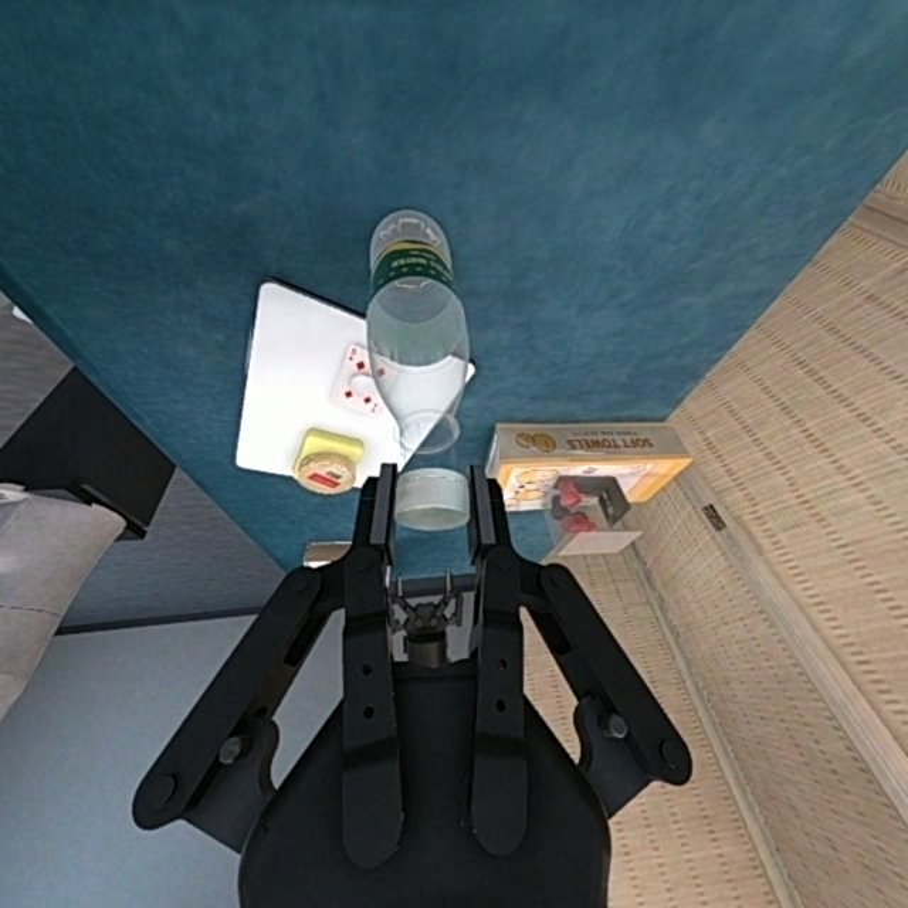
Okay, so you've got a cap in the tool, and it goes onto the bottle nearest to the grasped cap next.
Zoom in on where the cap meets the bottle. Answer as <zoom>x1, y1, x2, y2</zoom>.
<zoom>360, 400, 510, 550</zoom>
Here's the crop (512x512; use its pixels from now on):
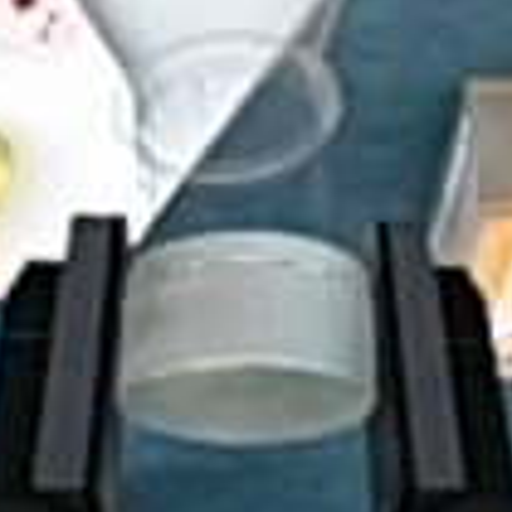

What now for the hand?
Tilt the cap's tail end 5.9 deg right and 7.7 deg closer to the camera, pivoting on its leading end. Shift the cap 5 mm closer to the camera. Then push it straight on.
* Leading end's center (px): (249, 283)
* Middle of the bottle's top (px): (237, 216)
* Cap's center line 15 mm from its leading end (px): (247, 396)
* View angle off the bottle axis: 54.9 deg
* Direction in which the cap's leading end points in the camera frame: [-0.02, -0.87, 0.48]
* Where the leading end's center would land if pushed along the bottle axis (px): (244, 236)
